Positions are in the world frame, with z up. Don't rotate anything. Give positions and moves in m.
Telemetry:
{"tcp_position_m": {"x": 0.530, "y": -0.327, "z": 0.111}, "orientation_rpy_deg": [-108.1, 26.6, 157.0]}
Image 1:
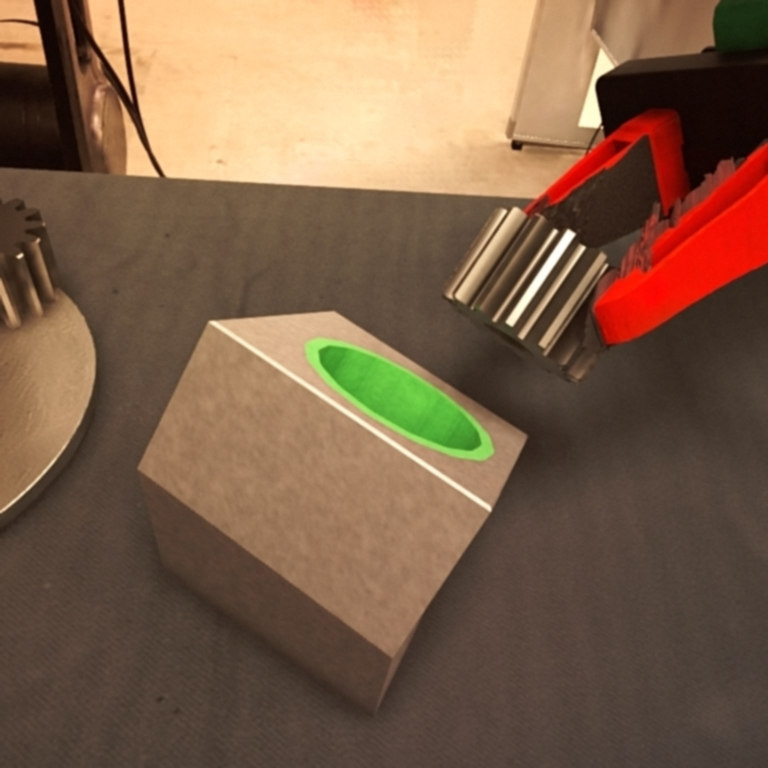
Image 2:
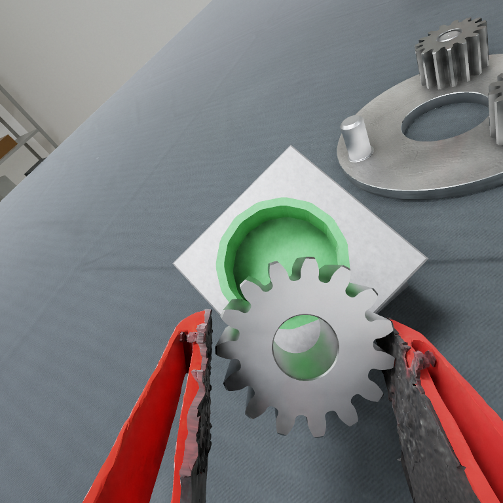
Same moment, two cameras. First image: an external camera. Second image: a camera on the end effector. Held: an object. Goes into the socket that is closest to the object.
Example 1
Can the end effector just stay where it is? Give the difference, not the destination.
{"x": 0.000, "y": 0.000, "z": 0.000}
